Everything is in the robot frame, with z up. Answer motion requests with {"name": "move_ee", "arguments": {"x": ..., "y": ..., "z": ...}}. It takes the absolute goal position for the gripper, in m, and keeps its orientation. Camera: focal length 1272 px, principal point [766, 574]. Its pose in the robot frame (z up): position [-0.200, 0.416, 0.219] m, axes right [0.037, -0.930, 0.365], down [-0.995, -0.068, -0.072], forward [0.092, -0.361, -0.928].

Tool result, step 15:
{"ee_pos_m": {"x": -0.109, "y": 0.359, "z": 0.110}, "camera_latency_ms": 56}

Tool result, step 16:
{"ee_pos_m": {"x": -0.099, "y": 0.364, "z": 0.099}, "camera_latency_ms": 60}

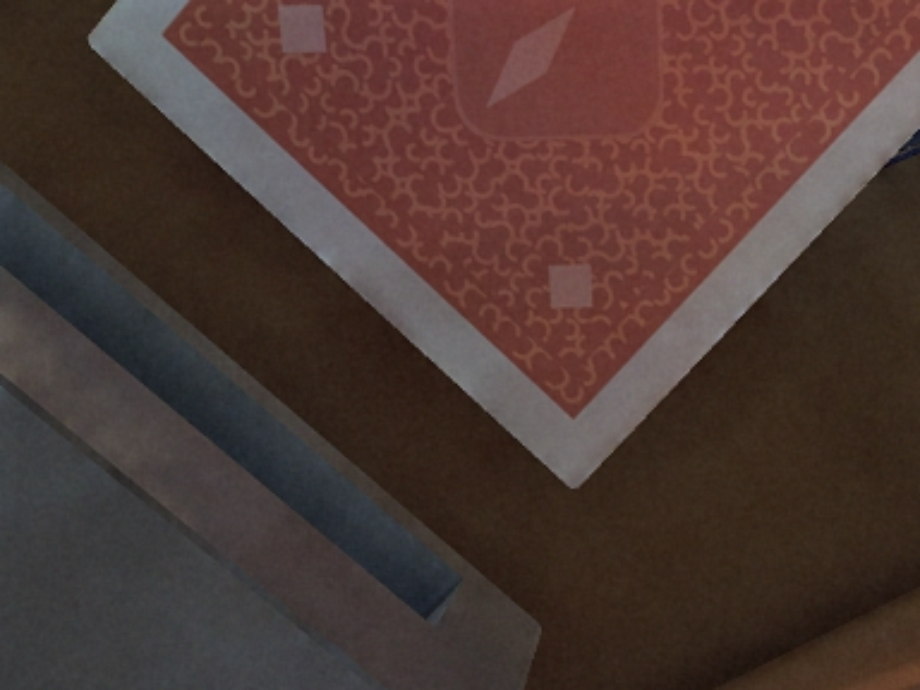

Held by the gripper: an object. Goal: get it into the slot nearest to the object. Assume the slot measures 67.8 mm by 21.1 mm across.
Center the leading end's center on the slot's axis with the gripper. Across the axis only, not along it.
{"name": "move_ee", "arguments": {"x": -0.099, "y": 0.368, "z": 0.105}}
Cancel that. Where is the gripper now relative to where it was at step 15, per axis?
{"x": 0.010, "y": 0.005, "z": -0.011}
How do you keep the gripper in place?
{"name": "move_ee", "arguments": {"x": -0.099, "y": 0.364, "z": 0.099}}
